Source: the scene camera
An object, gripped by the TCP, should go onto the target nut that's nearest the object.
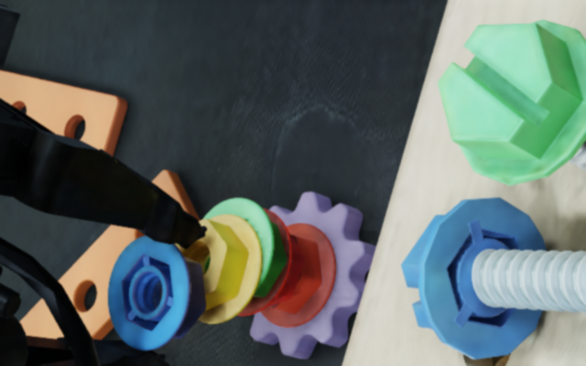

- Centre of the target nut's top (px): [194, 261]
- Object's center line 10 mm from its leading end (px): [152, 292]
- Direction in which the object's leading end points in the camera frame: [0.66, 0.12, 0.74]
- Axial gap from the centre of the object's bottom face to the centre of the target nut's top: 0.15 cm
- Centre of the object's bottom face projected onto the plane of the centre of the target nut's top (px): [179, 296]
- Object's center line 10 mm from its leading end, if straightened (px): [153, 289]

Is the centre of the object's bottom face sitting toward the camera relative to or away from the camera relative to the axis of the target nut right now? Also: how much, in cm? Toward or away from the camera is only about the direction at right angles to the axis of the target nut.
Away, 0.19 cm

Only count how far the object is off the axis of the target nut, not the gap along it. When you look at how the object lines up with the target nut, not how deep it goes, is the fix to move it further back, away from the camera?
No

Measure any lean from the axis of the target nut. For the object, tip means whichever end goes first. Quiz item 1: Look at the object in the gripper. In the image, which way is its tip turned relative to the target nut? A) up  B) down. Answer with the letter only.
A

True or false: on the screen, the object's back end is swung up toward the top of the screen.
False
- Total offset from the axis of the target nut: 1.16 cm
